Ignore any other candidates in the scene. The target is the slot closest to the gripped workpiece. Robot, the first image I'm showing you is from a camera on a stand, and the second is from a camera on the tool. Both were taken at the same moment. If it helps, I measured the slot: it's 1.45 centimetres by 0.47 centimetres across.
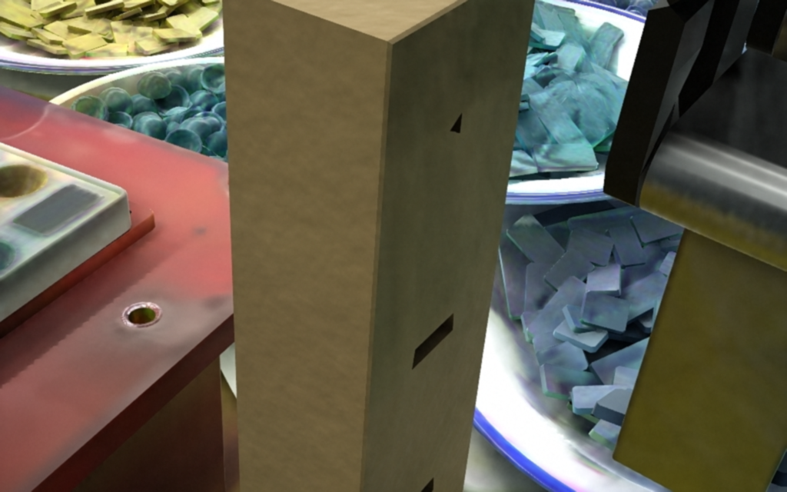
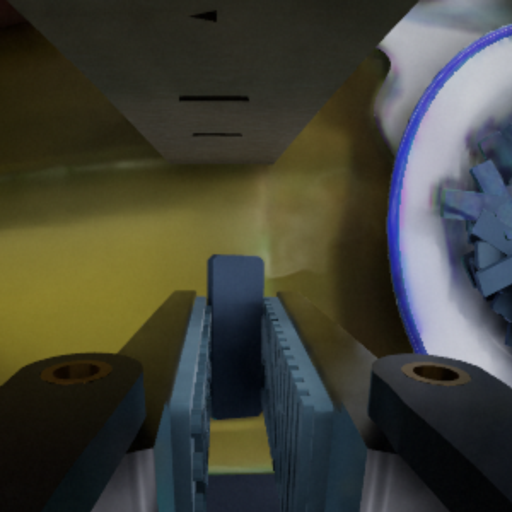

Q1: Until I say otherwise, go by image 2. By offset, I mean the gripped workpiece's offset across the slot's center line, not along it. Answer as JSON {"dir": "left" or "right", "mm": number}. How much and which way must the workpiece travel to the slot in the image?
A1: {"dir": "left", "mm": 5}
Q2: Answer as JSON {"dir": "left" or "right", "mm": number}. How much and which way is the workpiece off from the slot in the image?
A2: {"dir": "right", "mm": 5}
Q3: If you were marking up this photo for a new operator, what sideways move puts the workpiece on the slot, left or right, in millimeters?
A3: Left, 5 mm
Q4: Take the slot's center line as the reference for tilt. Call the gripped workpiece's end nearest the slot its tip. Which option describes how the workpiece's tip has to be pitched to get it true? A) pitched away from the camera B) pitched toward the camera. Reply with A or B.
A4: B
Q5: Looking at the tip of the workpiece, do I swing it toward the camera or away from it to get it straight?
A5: Toward
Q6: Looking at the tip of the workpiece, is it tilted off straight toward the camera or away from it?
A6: Away
